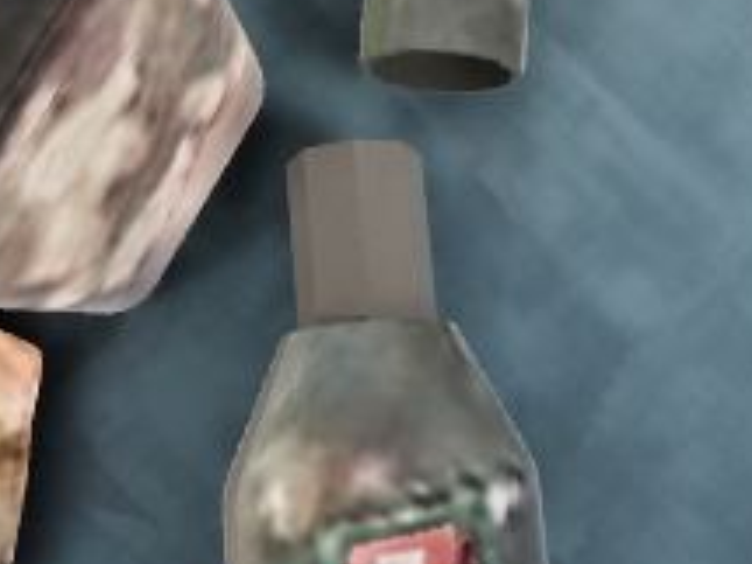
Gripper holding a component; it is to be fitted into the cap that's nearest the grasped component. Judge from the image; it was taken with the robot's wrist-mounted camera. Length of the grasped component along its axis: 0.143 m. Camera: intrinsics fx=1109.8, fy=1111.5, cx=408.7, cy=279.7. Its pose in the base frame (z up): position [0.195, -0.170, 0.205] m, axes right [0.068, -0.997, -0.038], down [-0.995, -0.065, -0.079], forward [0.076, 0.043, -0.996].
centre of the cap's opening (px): (441, 73)
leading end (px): (353, 158)
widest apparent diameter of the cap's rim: 144 px
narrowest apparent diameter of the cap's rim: 38 px
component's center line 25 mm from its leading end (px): (365, 307)
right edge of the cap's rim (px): (513, 78)
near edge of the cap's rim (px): (445, 52)
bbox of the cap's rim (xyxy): [369, 52, 513, 91]
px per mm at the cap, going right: 6.1
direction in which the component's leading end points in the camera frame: [-0.09, -0.98, 0.16]
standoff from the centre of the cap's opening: 14.7 mm
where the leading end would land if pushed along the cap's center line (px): (359, 71)
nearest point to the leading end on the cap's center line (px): (435, 161)
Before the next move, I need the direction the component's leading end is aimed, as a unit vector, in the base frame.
[0.98, 0.16, -0.08]
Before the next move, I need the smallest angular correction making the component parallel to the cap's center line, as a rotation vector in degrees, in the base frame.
[0, -5, -9]
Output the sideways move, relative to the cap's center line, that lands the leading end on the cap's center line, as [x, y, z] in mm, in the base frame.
[0.0, -13.7, 2.1]
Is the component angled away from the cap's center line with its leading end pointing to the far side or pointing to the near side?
far side
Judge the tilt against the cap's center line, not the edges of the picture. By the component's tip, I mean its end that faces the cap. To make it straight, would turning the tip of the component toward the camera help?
Yes
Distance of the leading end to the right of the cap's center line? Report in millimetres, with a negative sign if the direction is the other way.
-13.5
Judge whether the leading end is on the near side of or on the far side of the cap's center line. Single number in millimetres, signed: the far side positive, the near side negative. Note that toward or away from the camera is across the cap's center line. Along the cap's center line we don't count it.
3.0
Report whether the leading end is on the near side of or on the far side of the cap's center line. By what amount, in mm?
3.0 mm to the far side
